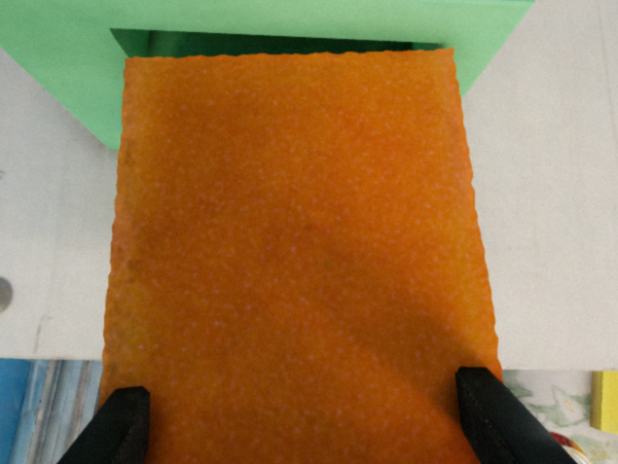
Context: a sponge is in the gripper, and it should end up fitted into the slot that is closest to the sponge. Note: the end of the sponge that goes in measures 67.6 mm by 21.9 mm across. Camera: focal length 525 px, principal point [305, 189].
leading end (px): [290, 76]
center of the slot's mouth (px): [275, 62]
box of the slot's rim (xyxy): [108, 28, 439, 89]
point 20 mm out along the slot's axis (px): [271, 145]
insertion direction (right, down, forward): [0.04, -0.97, 0.25]
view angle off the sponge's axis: 62°
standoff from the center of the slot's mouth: 4.4 mm
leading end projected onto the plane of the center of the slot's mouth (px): [291, 58]
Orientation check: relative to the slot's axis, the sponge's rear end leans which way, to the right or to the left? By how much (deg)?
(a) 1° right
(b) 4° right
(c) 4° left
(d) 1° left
b
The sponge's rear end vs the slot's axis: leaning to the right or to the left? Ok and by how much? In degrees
right, 4°
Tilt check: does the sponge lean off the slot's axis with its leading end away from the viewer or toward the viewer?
away
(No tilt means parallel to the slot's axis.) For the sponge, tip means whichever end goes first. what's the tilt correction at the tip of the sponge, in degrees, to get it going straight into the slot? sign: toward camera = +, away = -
+2°
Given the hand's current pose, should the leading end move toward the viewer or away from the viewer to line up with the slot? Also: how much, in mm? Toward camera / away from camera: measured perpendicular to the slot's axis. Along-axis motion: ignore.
away, 2.1 mm
